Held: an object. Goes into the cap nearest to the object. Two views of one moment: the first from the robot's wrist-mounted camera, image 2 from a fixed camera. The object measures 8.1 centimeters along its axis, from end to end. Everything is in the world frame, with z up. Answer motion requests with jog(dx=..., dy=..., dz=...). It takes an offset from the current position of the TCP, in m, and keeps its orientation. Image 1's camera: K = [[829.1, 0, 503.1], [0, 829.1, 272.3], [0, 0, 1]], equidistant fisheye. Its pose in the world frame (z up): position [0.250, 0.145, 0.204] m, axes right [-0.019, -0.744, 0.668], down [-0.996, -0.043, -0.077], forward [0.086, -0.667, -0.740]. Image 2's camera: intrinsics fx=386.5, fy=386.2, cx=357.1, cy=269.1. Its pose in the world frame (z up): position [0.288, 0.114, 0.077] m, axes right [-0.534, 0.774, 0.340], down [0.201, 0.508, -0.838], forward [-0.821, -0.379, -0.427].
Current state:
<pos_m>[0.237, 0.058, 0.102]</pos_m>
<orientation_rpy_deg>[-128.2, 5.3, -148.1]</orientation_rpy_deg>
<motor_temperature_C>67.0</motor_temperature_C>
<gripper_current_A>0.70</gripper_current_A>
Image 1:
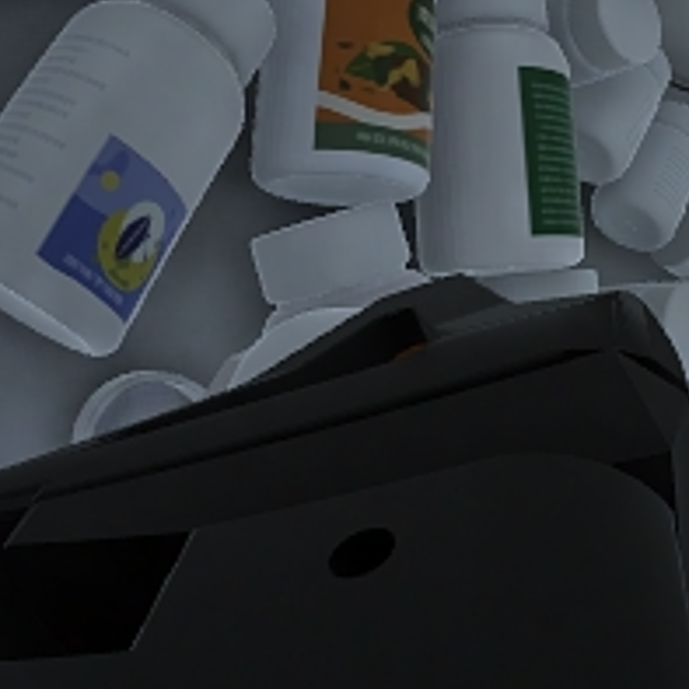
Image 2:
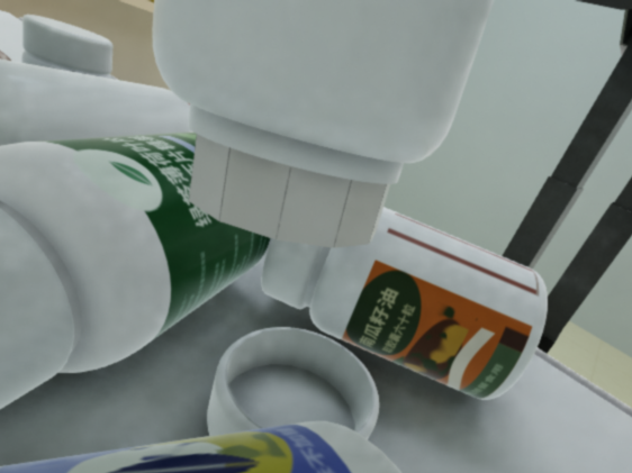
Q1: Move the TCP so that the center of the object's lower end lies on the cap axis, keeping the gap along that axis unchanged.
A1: jog(dx=-0.010, dy=0.011, dz=0.000)
